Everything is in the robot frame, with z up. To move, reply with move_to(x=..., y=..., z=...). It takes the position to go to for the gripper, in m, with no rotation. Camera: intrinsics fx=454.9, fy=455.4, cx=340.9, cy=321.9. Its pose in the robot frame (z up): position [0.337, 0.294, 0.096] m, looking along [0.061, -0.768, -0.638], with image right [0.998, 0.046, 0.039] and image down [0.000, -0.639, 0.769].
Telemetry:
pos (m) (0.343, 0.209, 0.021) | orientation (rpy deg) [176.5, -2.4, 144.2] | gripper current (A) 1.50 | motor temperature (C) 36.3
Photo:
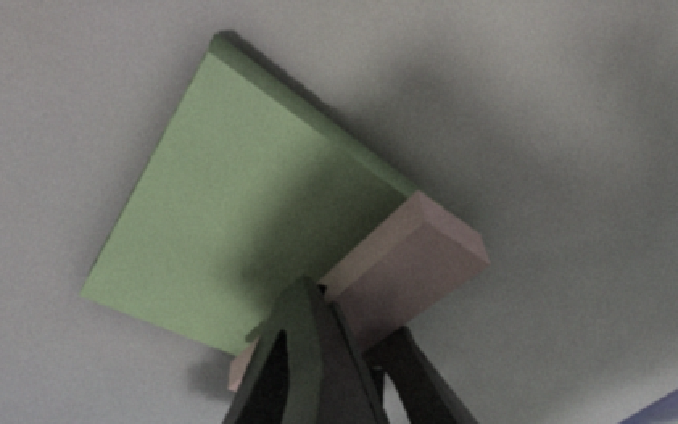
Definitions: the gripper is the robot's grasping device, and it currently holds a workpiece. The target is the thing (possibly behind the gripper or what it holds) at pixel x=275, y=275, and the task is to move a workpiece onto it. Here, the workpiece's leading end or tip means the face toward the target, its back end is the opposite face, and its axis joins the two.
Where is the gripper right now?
(0.343, 0.209, 0.021)
